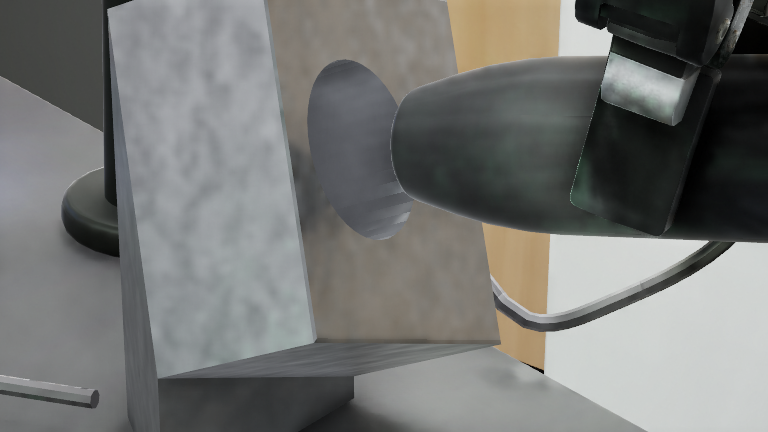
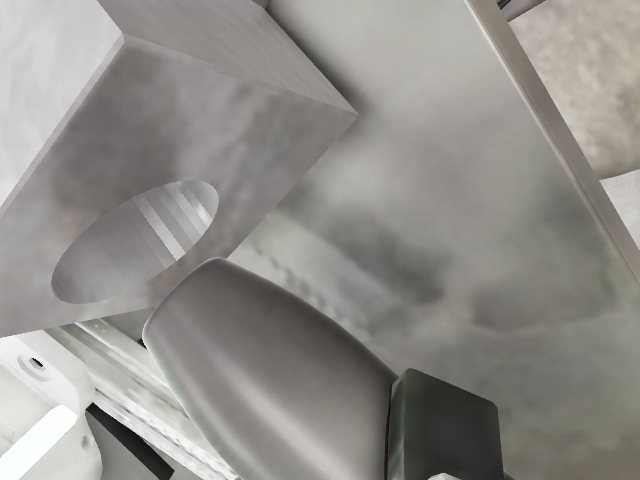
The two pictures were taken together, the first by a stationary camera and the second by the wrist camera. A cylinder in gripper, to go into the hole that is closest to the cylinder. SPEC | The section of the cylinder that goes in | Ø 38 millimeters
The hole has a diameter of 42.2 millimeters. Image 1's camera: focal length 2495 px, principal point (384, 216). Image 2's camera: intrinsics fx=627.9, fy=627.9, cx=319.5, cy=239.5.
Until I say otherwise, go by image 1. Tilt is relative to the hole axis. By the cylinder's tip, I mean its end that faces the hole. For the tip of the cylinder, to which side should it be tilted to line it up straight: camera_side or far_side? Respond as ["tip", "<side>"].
["tip", "far_side"]
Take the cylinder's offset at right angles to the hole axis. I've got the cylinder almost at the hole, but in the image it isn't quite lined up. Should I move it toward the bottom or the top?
top
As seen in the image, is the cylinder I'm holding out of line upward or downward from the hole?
downward
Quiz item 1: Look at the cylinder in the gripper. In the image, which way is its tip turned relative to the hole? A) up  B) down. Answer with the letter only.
A
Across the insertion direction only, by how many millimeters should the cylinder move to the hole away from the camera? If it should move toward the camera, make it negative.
+1.3 mm
